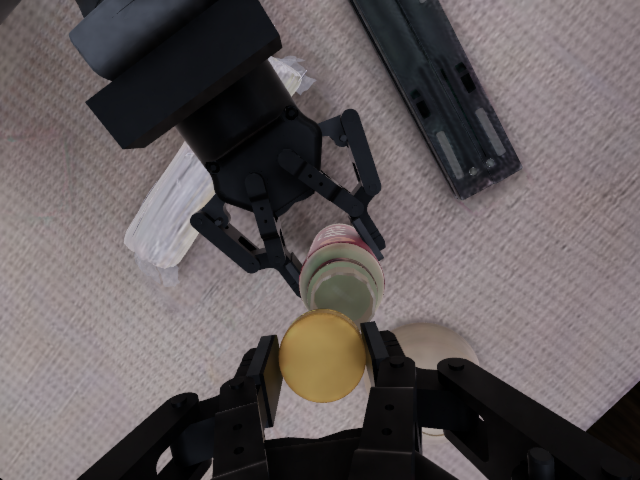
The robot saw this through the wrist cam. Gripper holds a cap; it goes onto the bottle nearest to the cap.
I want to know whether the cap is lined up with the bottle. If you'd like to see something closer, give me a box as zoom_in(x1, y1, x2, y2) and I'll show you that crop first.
zoom_in(220, 240, 460, 480)
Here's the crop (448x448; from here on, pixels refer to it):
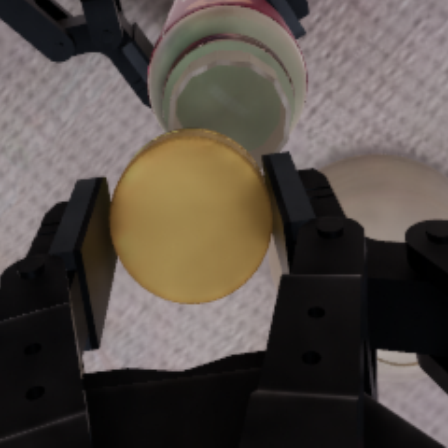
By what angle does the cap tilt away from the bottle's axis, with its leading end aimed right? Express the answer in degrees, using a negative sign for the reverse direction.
0.0
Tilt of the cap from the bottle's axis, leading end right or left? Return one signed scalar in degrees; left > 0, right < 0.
0.0
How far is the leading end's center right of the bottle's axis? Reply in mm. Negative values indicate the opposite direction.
-10
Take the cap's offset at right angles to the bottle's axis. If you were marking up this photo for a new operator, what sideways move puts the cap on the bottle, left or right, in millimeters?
Right, 10 mm
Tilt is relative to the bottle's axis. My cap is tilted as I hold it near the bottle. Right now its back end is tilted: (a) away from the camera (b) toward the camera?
b
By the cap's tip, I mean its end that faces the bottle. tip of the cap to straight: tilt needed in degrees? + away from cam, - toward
-14.2°
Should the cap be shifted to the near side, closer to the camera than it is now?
Yes
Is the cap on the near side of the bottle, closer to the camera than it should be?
No
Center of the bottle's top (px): (229, 120)
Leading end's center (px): (192, 204)
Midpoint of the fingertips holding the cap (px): (189, 211)
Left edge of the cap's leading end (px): (117, 203)
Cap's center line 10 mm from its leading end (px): (191, 213)
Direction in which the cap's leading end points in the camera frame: [0.04, 0.10, 0.99]
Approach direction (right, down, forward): [0.04, -0.15, 0.99]
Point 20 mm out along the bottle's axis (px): (231, 147)
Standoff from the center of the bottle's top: 11 mm
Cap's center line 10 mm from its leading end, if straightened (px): (191, 223)
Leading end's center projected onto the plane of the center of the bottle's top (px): (194, 186)
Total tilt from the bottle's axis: 14.2°
